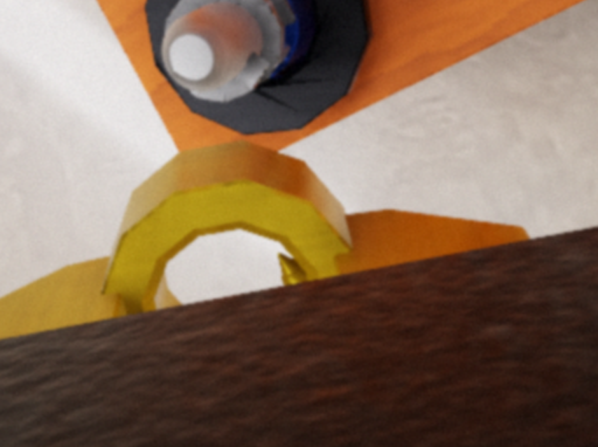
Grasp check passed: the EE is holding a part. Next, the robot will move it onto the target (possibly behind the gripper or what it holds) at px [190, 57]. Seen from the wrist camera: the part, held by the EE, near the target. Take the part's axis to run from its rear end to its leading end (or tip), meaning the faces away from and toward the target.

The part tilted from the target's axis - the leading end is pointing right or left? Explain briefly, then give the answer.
Leading end at (233, 255)
10 mm back along its center line: (233, 292)
If it were straight, that would be at (202, 289)
The difference has a component of 30.3 px right
At about 11.02 px/mm, that's 30.3 / 11.02 = 2.7 mm
Its rear end leans asin(2.7 / 10) = 16° that way, so its leading end points left
Final answer: Left
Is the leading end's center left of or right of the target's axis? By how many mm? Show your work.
Leading end at (233, 255), target at (190, 57)
Gap along the axis ≈ 8.7 mm
Pushed straight on, it lands at (257, 229)
Its miss has a component of 66.5 px right
Scale that way ≈ 9.73 px/mm
Offset = 66.5 / 9.73 = 6.8 mm
Final answer: Right, 6.8 mm
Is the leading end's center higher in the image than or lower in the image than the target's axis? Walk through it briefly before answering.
Leading end at (233, 255), target at (190, 57)
Gap along the axis ≈ 8.7 mm
Pushed straight on, it lands at (257, 229)
Its miss has a component of 167.5 px down in the image
Scale that way ≈ 9.82 px/mm
Offset = 167.5 / 9.82 = 17.1 mm
Final answer: Lower
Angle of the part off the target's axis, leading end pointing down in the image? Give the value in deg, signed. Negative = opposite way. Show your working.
Leading end at (233, 255)
10 mm back along its center line: (233, 292)
If it were straight, that would be at (202, 289)
The difference has a component of 1.4 px down in the image
At about 10.8 px/mm, that's 1.4 / 10.8 = 0.1 mm
Its rear end leans asin(0.1 / 10) = 1° that way, so its leading end points up in the image
Final answer: -1
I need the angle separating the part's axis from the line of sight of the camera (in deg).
19°
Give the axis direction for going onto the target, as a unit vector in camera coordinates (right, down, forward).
[0.26, -0.25, 0.93]
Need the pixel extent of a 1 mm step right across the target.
9.7
